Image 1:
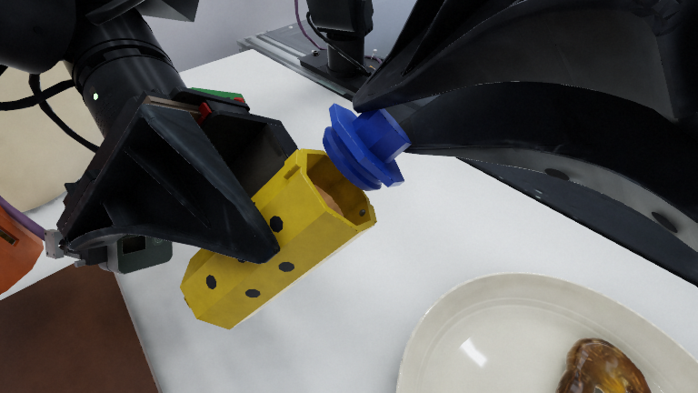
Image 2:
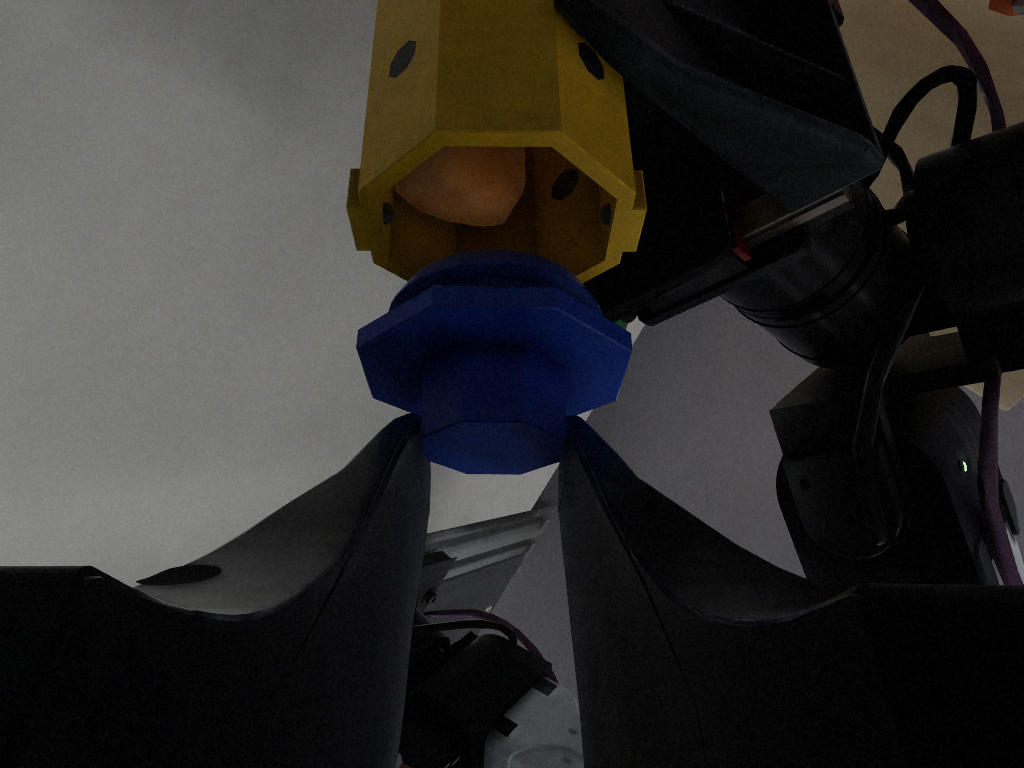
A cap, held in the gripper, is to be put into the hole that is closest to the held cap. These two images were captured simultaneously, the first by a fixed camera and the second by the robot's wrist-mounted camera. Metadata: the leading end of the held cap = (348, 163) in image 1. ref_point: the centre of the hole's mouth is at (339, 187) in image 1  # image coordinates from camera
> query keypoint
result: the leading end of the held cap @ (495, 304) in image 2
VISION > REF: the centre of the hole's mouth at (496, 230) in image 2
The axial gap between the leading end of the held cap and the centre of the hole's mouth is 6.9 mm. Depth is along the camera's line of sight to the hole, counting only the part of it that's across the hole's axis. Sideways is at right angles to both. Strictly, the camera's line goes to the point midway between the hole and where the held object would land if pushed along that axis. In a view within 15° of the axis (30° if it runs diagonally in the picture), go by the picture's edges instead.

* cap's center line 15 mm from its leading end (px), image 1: (370, 143)
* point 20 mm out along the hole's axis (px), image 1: (371, 160)
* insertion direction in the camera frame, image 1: [-0.71, 0.59, 0.39]
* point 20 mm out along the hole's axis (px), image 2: (497, 326)
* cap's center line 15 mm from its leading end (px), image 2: (494, 376)
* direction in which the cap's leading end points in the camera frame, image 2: [0.00, -0.89, 0.45]
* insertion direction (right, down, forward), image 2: [-0.01, -0.88, 0.48]
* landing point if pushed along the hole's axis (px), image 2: (495, 274)
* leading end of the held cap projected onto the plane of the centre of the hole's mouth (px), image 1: (338, 172)
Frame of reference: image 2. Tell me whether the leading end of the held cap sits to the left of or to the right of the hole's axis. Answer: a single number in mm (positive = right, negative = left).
0
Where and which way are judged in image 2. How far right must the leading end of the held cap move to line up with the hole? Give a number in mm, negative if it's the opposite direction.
0
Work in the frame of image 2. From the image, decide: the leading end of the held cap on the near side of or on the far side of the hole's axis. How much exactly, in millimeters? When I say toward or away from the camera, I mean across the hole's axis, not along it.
13 mm to the far side
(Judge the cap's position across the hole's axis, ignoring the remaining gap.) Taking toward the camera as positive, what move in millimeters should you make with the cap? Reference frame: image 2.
13 mm
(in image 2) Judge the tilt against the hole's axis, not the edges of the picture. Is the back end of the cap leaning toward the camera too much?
No
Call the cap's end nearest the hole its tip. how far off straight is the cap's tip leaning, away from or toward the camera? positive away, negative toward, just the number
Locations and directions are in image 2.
-2°
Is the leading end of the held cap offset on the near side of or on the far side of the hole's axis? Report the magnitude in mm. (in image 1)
11 mm to the far side
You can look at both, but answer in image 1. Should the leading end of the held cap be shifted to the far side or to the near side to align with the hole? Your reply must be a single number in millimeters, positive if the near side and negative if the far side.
11
